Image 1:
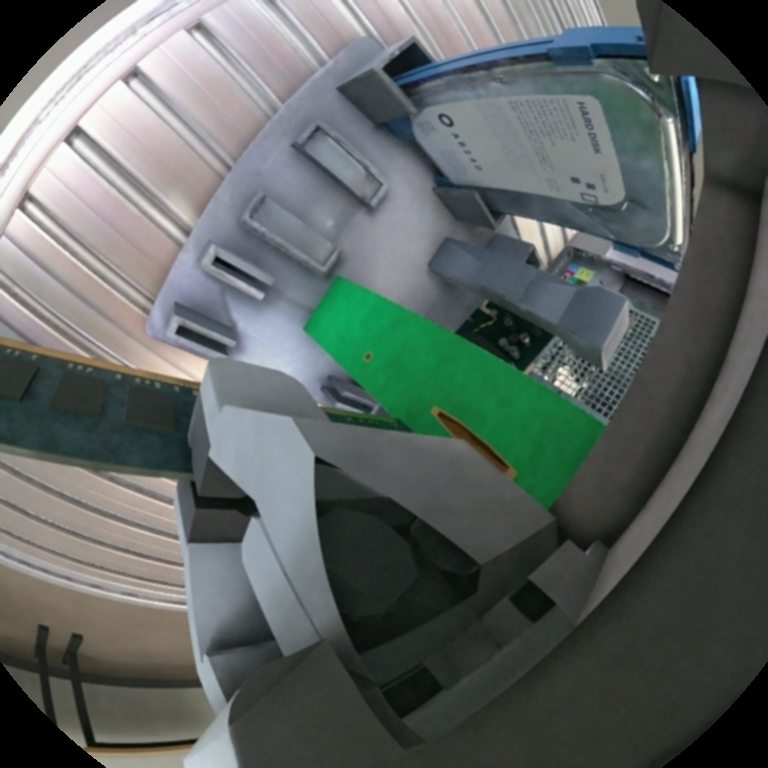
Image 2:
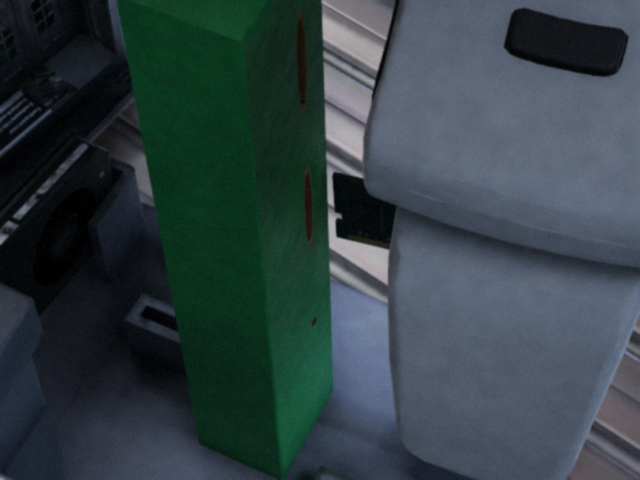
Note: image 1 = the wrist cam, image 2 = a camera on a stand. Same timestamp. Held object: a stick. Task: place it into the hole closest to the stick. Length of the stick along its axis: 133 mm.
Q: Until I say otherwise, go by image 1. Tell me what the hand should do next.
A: Tilt the stick's rear end 8.1° up in the image, pivoting on its leading end. Shift the stick 6 mm up in the image and 13 mm toward the camera. Then guide it straight in.

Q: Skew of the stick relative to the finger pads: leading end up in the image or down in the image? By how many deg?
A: 0.1° down
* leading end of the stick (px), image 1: [426, 445]
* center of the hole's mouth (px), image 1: [470, 440]
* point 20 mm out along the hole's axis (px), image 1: [439, 427]
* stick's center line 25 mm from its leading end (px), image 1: [372, 441]
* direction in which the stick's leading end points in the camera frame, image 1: [0.68, 0.18, 0.71]
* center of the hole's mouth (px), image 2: [308, 207]
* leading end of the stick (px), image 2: [334, 205]
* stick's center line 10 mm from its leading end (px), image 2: [367, 213]
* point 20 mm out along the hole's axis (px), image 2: [372, 233]
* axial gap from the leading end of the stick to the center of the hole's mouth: 3 mm
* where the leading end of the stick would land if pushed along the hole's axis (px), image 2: [325, 201]
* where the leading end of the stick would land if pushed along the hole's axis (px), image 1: [430, 447]
